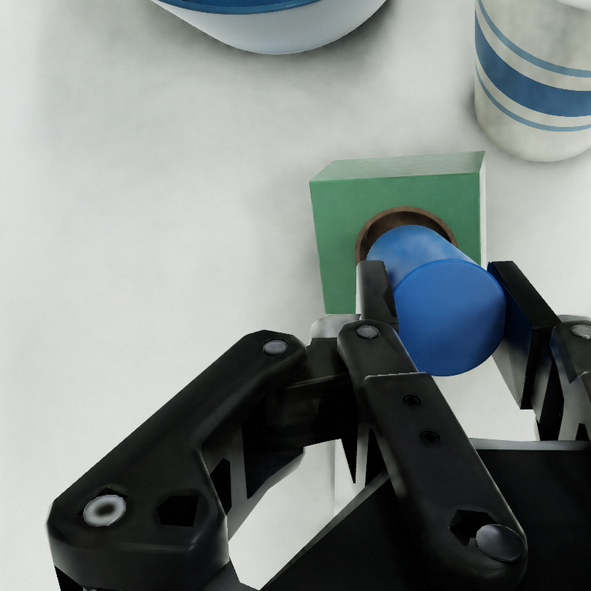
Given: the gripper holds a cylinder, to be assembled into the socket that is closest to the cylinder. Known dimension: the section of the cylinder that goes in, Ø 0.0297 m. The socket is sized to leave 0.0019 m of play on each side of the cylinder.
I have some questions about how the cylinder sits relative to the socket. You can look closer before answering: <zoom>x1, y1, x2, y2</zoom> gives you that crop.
<zoom>240, 160, 550, 470</zoom>
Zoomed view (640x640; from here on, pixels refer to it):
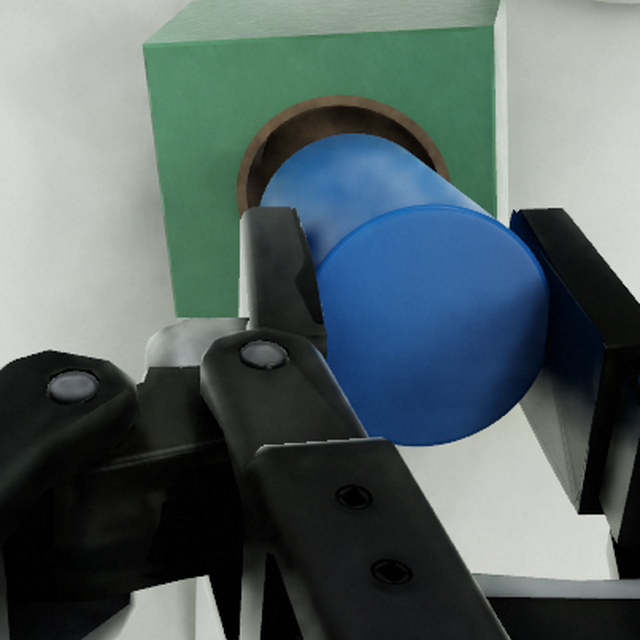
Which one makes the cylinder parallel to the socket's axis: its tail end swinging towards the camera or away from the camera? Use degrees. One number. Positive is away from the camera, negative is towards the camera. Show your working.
Leading end at (348, 224)
50 mm back along its center line: (410, 305)
If it were straight, that would be at (286, 369)
The difference has a component of 96.4 px towards the camera
At about 6.99 px/mm, that's 96.4 / 6.99 = 13.8 mm
Its tail end leans asin(13.8 / 50) = 16° that way, so its leading end points away from the camera
Answer: 16
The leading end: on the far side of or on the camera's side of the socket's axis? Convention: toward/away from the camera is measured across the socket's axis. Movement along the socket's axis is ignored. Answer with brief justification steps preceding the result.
Leading end at (348, 224), socket at (341, 198)
Gap along the axis ≈ 14.4 mm
Pushed straight in, it lands at (361, 192)
Its miss has a component of 13.4 px towards the camera
Scale that way ≈ 5.44 px/mm
Offset = 13.4 / 5.44 = 2.5 mm
Answer: camera's side
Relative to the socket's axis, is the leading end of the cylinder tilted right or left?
left
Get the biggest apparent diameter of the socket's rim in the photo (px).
196
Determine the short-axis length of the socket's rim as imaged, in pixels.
179
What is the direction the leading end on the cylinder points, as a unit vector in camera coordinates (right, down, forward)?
[0.02, -0.24, 0.97]
